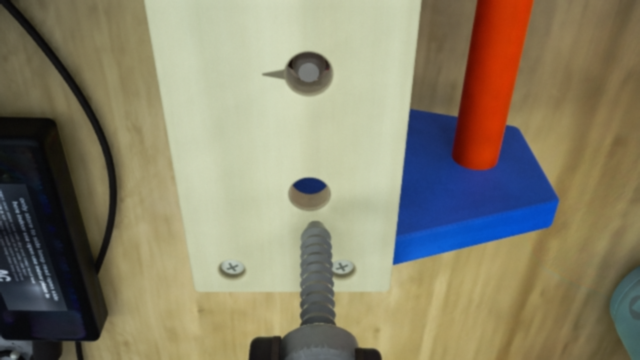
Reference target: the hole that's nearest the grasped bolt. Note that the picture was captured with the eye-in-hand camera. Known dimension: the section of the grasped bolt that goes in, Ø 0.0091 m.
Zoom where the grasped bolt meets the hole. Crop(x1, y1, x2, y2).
crop(240, 140, 440, 340)
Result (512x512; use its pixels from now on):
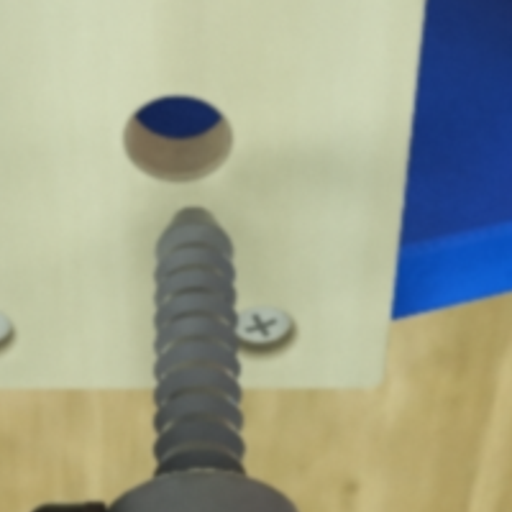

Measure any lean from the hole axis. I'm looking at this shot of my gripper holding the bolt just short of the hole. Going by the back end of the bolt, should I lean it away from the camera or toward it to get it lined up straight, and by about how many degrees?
Toward the camera, 4°
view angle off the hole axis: 37°
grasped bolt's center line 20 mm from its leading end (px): (196, 355)
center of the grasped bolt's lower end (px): (193, 223)
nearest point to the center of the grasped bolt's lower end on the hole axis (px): (177, 193)
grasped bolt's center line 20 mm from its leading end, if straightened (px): (193, 347)
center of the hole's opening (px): (178, 140)
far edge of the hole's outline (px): (177, 179)

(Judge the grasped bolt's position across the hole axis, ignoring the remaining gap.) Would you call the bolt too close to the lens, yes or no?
No
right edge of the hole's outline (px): (228, 140)
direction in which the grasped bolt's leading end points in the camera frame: [-0.02, -0.64, 0.77]
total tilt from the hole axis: 4°
